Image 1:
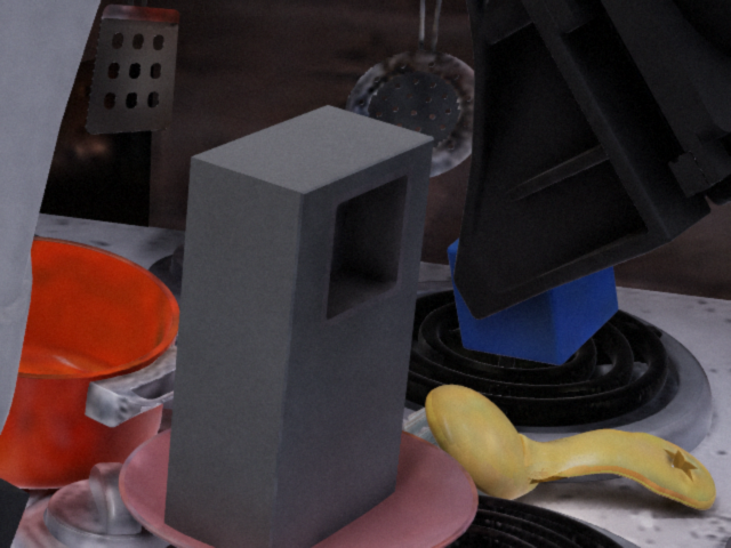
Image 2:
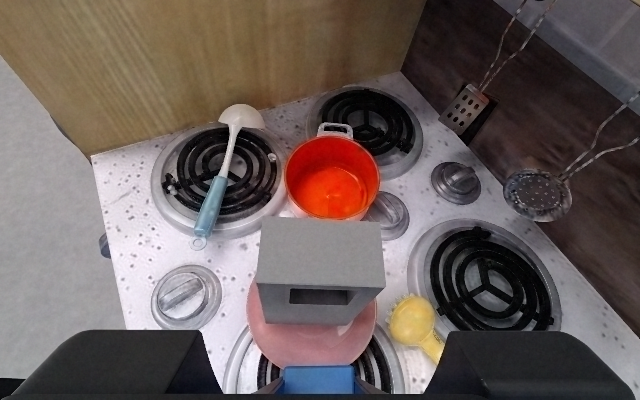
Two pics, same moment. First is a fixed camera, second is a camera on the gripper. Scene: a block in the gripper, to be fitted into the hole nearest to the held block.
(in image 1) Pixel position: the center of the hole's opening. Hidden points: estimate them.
[367, 246]
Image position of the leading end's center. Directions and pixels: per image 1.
[483, 271]
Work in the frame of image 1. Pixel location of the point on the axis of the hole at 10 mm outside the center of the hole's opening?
[399, 257]
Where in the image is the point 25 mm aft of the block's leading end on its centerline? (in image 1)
[569, 285]
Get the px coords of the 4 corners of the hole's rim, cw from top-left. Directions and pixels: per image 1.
[336, 204], [408, 173], [396, 286], [325, 321]
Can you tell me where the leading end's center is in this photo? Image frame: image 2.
[321, 372]
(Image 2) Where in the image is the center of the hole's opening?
[321, 297]
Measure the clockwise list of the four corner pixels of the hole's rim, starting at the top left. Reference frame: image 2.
[290, 288], [358, 290], [347, 305], [289, 303]
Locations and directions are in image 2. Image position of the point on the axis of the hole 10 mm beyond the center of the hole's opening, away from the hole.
[321, 317]
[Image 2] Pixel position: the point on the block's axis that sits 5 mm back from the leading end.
[321, 385]
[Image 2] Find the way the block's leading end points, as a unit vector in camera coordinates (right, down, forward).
[0.01, -0.77, 0.64]
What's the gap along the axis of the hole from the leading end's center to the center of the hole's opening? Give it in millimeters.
35 mm
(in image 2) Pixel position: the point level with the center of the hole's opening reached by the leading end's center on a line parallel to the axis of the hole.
[322, 295]
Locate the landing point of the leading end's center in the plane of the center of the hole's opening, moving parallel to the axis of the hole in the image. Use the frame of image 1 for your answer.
[368, 233]
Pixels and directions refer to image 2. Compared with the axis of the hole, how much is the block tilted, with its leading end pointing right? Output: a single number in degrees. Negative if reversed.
0
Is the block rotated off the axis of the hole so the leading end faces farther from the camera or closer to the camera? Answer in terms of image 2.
farther
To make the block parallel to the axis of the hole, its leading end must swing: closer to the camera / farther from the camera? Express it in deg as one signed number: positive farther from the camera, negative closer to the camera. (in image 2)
-9
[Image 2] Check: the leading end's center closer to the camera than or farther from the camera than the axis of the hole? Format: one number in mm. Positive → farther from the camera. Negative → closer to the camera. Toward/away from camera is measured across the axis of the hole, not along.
-4
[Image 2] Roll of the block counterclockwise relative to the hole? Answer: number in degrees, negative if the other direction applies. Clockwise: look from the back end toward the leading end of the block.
12
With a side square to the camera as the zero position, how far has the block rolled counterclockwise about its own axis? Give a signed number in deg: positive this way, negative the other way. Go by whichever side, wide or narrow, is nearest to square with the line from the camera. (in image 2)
6
